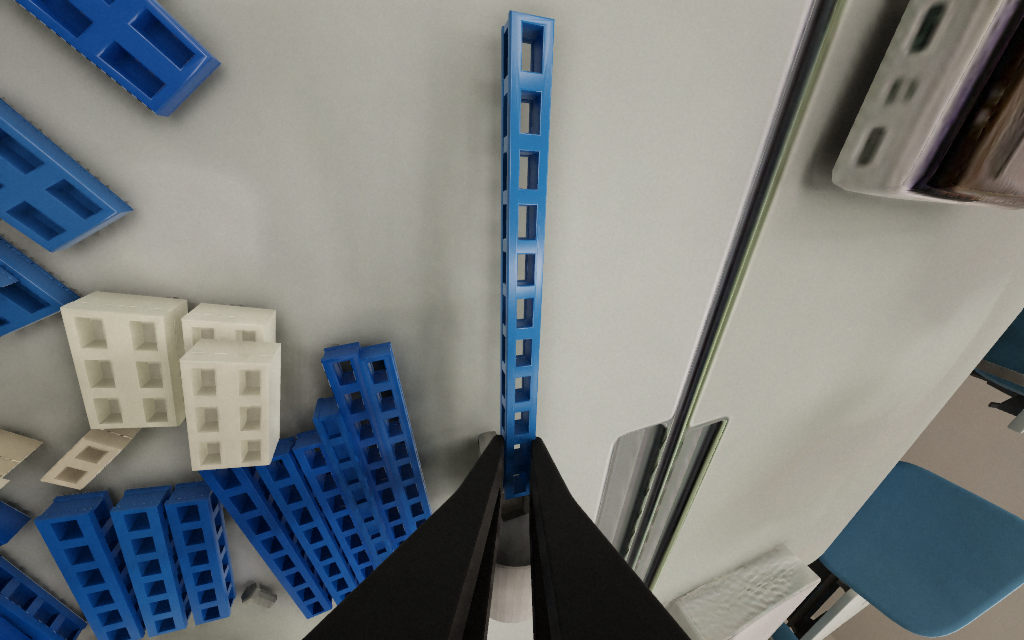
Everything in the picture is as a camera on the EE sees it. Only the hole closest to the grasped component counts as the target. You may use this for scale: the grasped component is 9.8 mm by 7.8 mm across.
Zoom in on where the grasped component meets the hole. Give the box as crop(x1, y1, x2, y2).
crop(420, 360, 590, 530)
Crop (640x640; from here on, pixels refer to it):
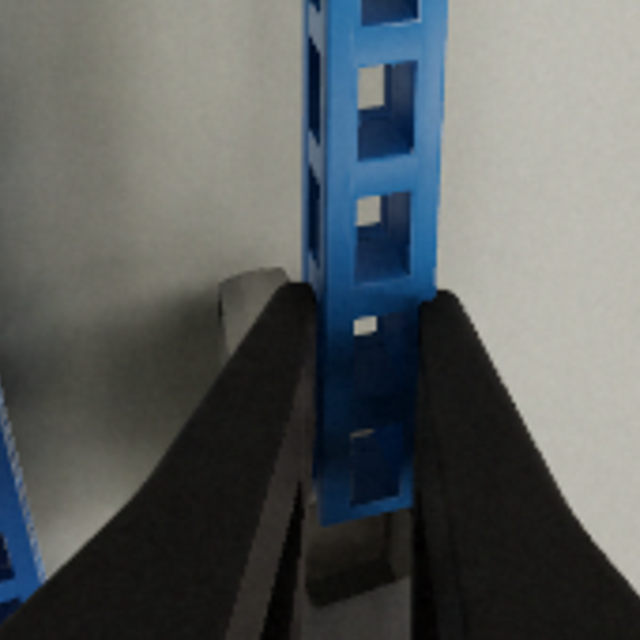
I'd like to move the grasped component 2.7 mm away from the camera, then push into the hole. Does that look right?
No. That move goes the wrong way. Swing the grasped component's rear end 2° right and 7° toward the camera, pivoting on its leading end. Twist it 4° counterclockwise, as seen from its rear end. Move the grasped component 2.7 mm toward the camera. Then slide it straight in.
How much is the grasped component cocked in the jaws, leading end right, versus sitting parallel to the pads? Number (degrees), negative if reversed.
0
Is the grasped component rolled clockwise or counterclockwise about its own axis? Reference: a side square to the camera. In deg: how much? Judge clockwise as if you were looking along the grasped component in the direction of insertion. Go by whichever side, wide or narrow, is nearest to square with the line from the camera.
counterclockwise, 18°
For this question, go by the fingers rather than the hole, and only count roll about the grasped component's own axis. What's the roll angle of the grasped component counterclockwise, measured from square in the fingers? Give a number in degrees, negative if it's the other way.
+19
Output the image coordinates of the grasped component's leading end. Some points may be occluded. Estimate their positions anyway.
x=362, y=482
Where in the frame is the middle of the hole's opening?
x=355, y=540
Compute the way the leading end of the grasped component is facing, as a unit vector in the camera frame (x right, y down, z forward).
[-0.01, 0.95, 0.32]
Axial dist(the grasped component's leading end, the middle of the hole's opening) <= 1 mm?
no
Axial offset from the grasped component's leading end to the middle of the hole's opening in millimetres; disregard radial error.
4.2 mm
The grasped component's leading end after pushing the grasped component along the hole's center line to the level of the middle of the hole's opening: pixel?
x=359, y=512
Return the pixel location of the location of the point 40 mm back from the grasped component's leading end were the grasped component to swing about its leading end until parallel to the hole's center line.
x=387, y=134
